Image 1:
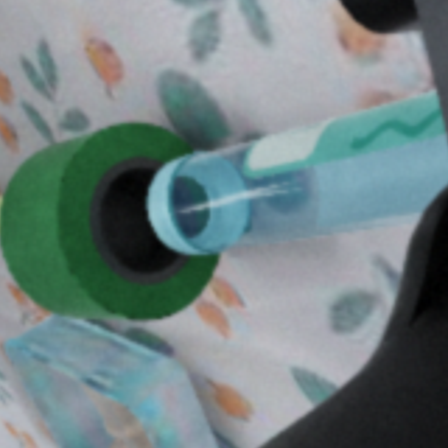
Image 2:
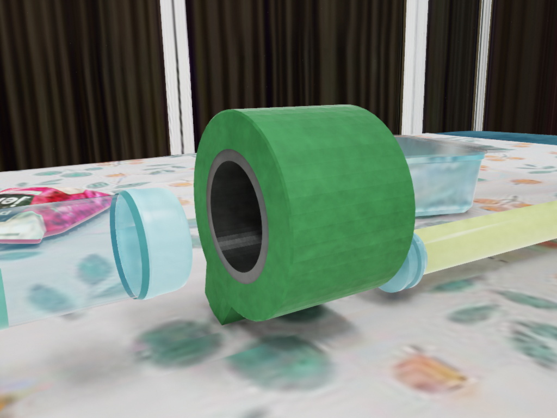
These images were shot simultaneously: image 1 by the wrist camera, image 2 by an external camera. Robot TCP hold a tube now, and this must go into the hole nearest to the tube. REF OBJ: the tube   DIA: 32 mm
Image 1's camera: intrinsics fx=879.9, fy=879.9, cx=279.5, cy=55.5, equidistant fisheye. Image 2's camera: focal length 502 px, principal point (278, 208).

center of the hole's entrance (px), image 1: (145, 220)
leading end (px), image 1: (185, 207)
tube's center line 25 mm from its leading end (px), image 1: (233, 198)
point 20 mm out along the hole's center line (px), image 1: (179, 215)
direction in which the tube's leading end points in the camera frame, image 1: [-0.66, 0.24, 0.72]
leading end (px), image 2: (174, 237)
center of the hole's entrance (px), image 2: (234, 217)
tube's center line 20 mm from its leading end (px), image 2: (106, 249)
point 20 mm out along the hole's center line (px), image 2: (174, 226)
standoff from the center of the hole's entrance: 20.8 mm
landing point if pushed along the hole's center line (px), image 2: (236, 226)
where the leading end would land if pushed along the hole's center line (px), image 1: (149, 212)

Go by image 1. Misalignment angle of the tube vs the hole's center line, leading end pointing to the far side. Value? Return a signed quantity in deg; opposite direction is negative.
+1

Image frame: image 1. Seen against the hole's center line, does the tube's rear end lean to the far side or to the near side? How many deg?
1° to the near side

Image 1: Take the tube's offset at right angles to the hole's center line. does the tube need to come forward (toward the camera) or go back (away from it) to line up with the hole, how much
forward, 2.1 mm

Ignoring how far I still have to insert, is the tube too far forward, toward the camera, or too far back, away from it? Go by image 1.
It's too far back.

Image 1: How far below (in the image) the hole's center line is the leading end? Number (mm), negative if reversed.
-2.3

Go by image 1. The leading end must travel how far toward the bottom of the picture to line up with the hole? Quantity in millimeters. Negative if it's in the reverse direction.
+2.3

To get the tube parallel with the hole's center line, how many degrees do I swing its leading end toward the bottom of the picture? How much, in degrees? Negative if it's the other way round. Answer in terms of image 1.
-1
